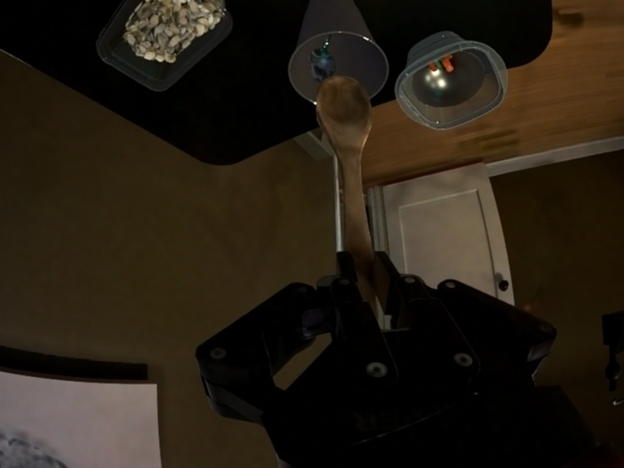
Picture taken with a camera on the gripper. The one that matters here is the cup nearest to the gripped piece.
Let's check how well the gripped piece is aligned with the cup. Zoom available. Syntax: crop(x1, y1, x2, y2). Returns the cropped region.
crop(230, 10, 440, 220)
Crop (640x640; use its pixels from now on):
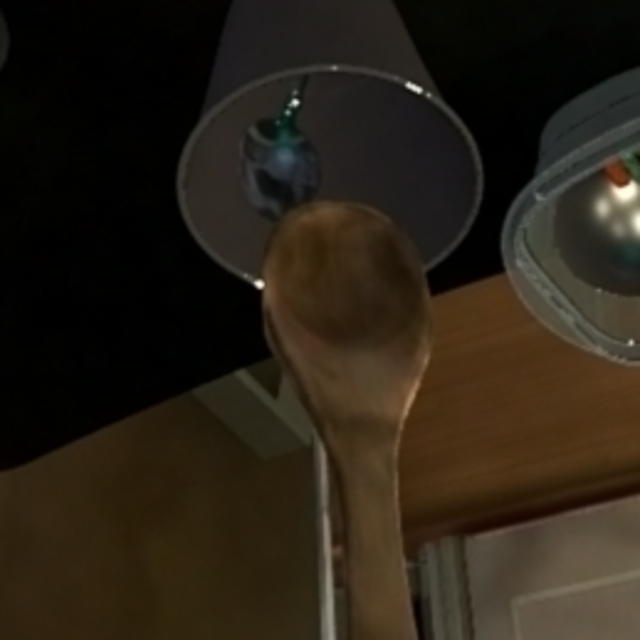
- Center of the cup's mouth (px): (331, 195)
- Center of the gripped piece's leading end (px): (336, 208)
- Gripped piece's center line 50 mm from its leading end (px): (349, 317)
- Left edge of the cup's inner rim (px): (184, 210)
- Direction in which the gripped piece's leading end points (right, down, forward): [-0.01, -0.93, 0.38]
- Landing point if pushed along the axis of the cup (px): (333, 184)
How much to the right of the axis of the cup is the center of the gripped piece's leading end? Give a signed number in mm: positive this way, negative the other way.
+1.0
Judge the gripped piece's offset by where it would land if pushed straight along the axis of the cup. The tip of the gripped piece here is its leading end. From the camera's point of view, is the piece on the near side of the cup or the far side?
The near side.
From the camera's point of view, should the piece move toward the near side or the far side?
Toward the far side.
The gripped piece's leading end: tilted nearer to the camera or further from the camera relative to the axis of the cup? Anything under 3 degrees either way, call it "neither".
neither
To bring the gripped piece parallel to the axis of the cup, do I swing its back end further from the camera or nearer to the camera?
Further
